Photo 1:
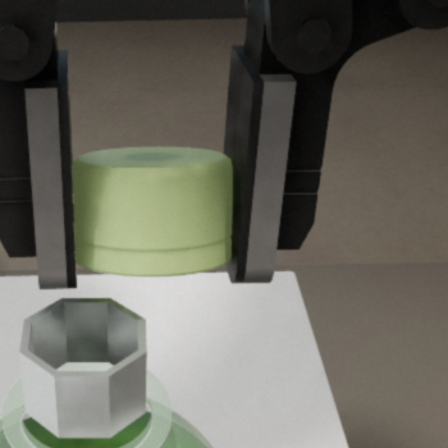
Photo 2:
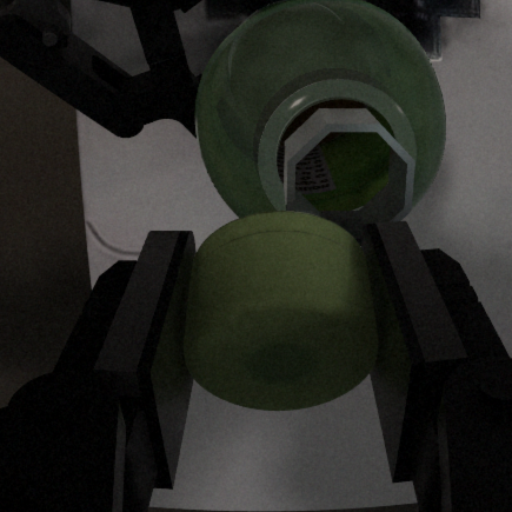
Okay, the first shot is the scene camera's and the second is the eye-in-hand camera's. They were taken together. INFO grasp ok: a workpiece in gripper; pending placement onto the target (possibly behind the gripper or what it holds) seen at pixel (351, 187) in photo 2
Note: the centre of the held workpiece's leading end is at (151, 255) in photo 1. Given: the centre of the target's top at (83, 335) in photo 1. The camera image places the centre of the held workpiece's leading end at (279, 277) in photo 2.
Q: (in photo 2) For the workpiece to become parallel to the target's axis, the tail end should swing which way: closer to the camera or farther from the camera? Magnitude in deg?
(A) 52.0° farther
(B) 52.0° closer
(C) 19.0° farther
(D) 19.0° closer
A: D
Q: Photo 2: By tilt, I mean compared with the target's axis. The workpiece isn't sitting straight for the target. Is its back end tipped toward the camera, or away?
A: Away
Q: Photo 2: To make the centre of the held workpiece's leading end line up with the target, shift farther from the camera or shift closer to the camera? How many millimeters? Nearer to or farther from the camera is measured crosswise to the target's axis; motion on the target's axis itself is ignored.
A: 10.1 mm closer
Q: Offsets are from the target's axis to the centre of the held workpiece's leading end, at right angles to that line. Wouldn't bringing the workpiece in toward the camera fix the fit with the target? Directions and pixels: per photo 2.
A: Yes
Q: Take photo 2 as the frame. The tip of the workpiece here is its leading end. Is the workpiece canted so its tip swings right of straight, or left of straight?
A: Right
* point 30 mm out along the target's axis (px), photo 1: (78, 187)
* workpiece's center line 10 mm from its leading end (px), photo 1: (151, 201)
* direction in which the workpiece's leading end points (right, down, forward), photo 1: [0.02, 0.94, 0.33]
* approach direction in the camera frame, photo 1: [0.02, 0.78, 0.63]
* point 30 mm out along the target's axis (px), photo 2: (383, 259)
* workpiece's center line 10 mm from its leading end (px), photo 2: (280, 323)
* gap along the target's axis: 8.1 mm
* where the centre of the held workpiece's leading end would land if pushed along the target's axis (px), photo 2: (278, 257)
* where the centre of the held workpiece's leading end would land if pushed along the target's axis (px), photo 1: (151, 290)
